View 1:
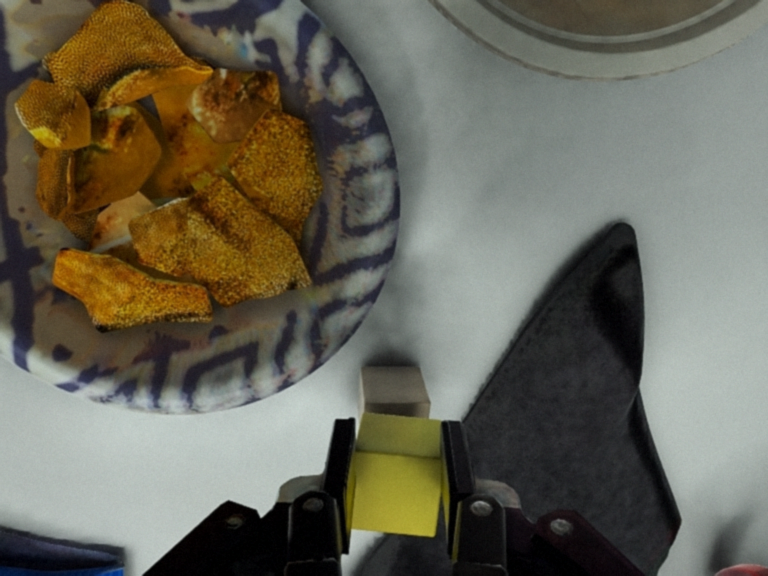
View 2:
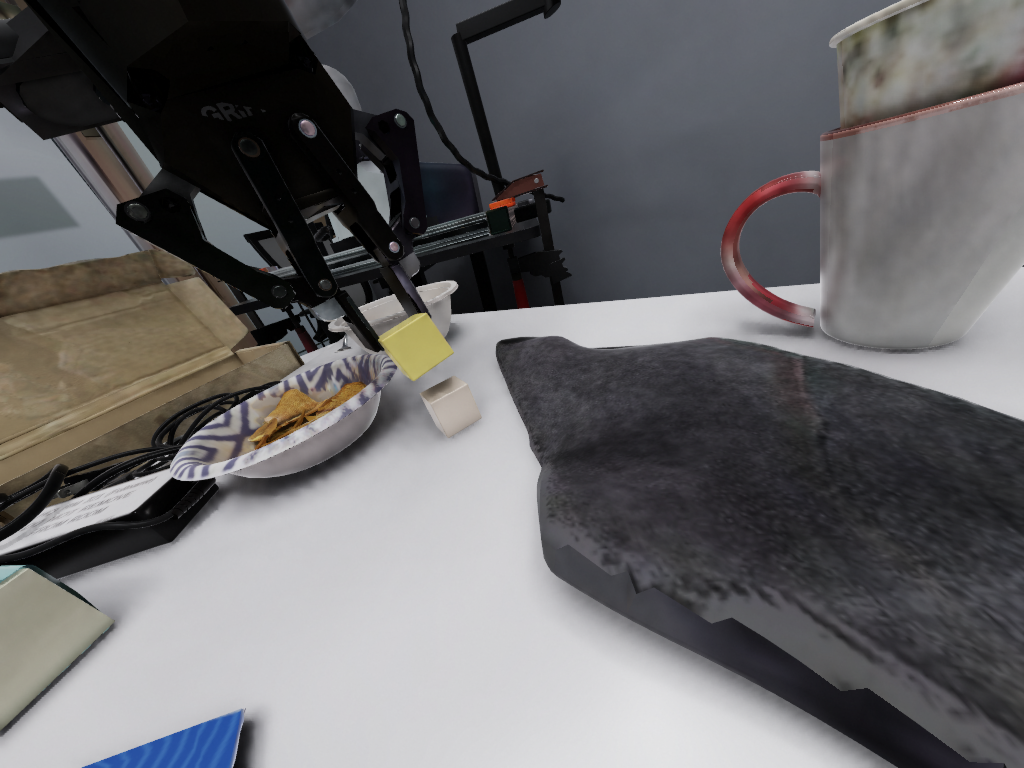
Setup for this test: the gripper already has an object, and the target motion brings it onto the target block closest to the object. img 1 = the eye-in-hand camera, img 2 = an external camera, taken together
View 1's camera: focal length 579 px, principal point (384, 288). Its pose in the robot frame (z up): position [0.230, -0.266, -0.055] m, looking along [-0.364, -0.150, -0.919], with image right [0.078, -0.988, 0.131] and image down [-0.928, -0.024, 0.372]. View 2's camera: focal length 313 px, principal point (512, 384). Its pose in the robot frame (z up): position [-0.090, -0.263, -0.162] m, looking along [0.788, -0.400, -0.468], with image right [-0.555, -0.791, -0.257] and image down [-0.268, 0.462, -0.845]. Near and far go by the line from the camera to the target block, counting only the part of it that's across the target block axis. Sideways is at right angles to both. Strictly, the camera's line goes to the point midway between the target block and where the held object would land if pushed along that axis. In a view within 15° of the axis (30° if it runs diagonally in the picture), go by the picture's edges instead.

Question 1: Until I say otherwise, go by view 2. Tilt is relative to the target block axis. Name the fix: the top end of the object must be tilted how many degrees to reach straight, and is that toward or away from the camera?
6.0 degrees toward the camera

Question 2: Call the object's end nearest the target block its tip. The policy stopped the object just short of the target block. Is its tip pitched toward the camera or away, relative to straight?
Its tip is pitched toward the camera.

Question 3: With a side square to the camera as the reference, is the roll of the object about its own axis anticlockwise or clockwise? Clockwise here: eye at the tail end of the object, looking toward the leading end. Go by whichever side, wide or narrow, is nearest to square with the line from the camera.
Anticlockwise

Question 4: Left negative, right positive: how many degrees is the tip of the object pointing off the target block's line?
11.2°

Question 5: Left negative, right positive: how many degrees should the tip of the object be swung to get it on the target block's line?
-11.2°

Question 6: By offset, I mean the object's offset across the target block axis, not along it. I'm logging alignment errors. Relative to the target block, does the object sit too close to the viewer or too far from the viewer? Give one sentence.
It sits too far from the viewer.

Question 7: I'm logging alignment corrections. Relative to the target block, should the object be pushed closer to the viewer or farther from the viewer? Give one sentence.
It should be pushed closer to the viewer.

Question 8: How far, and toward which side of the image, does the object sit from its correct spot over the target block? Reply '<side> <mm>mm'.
left 2.3mm

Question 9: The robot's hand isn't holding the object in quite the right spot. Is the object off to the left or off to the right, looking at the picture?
It's off to the left.

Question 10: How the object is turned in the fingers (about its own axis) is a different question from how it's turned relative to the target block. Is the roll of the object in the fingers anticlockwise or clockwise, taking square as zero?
Clockwise

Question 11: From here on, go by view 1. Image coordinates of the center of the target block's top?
(395, 425)

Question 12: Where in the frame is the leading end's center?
(398, 451)

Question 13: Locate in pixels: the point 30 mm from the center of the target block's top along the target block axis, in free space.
(408, 475)

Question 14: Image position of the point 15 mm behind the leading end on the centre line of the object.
(398, 472)

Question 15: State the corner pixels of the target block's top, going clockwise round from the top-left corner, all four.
(364, 402), (431, 402), (426, 447), (360, 448)

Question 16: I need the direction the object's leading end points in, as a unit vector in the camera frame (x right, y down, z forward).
[0.02, -0.23, 0.97]

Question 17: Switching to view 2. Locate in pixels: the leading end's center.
(428, 364)

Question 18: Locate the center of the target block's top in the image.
(442, 388)

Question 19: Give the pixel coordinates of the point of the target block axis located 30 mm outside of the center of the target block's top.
(425, 346)

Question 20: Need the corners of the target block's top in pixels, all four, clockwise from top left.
(418, 393), (454, 374), (468, 383), (430, 403)

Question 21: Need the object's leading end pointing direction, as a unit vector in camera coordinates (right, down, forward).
[0.46, 0.79, 0.41]

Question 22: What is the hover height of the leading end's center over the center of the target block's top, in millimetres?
18.3

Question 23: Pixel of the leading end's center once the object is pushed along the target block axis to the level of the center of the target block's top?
(439, 389)

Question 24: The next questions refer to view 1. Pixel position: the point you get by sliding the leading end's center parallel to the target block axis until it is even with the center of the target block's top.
(391, 422)
